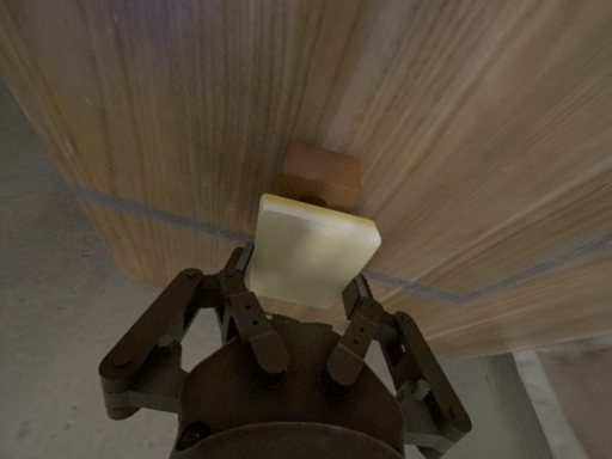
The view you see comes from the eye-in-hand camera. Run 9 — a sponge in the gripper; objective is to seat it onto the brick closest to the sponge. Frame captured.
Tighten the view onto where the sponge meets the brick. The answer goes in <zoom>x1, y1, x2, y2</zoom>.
<zoom>200, 110, 400, 310</zoom>
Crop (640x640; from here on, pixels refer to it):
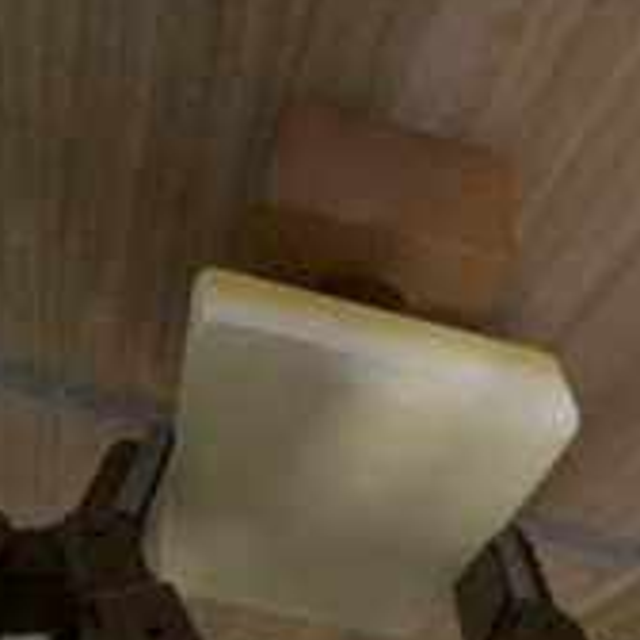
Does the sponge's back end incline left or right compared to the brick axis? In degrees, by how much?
0.4 degrees right
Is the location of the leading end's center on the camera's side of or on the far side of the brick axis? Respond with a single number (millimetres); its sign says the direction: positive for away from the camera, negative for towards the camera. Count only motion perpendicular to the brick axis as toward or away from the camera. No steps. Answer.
9
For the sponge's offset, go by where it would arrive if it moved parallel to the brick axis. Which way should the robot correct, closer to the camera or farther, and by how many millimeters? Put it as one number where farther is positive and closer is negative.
-9 mm
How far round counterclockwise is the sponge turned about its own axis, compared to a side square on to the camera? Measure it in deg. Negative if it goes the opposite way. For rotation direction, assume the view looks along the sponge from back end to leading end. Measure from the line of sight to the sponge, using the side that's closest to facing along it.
-8.5
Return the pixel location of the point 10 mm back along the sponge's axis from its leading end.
[320, 494]
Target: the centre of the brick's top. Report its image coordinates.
[335, 389]
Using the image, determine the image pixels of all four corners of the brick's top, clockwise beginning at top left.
[259, 193], [520, 260], [383, 511], [212, 474]
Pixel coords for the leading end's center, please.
[325, 460]
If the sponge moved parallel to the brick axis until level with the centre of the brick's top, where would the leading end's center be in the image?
[332, 410]
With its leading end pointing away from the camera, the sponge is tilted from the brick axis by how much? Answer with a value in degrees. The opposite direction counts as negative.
2.5
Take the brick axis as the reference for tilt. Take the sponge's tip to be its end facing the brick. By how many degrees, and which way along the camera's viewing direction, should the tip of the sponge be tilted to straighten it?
2.5° toward the camera
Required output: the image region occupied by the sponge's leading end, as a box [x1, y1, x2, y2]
[165, 258, 560, 584]
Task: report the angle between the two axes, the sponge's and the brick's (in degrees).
2.6
